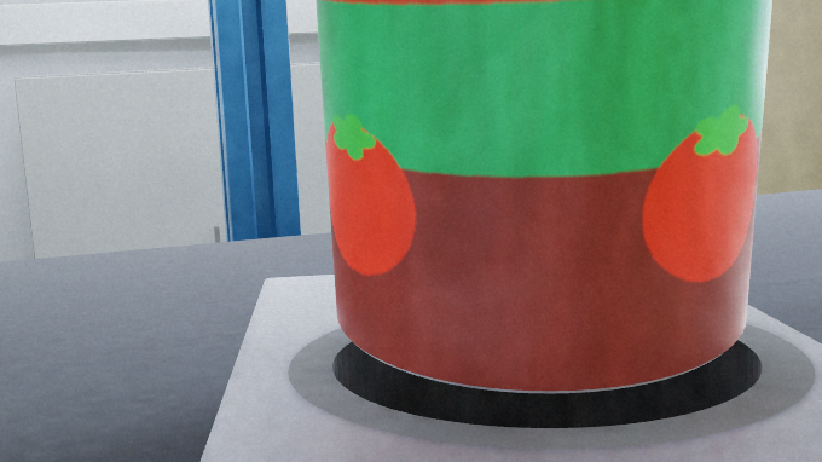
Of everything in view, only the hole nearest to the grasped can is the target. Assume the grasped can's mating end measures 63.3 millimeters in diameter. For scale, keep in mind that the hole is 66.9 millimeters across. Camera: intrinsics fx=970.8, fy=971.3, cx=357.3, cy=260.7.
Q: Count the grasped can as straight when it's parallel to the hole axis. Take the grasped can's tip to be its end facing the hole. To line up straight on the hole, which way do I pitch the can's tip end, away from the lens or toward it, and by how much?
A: Toward the lens, 9°
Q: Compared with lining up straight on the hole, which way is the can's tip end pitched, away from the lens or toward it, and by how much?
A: Away from the lens, 9°
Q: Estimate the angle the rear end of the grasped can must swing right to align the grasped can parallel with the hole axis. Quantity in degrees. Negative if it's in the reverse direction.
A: -1
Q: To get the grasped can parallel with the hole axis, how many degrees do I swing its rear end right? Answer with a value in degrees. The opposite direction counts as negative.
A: -1
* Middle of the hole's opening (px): [538, 355]
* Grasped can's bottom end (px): [534, 304]
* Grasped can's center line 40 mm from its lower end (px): [535, 51]
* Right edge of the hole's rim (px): [756, 354]
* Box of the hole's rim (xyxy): [332, 306, 761, 428]
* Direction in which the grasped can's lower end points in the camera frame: [0.05, 0.94, 0.33]
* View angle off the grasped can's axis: 68°
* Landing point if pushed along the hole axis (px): [534, 355]
